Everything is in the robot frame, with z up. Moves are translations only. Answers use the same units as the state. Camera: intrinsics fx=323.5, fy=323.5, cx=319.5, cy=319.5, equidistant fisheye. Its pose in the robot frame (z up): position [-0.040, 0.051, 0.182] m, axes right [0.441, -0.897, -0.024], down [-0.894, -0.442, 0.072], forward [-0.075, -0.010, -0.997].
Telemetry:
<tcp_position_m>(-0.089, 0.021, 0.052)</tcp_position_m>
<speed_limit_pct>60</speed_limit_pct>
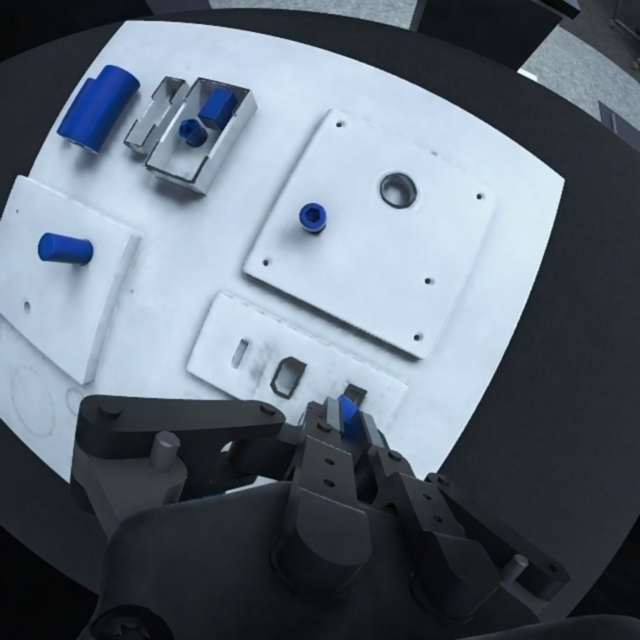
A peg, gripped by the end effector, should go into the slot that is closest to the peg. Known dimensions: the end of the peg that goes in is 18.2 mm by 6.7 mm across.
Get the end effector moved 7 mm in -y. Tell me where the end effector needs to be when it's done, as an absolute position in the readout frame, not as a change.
(-0.089, 0.014, 0.052)
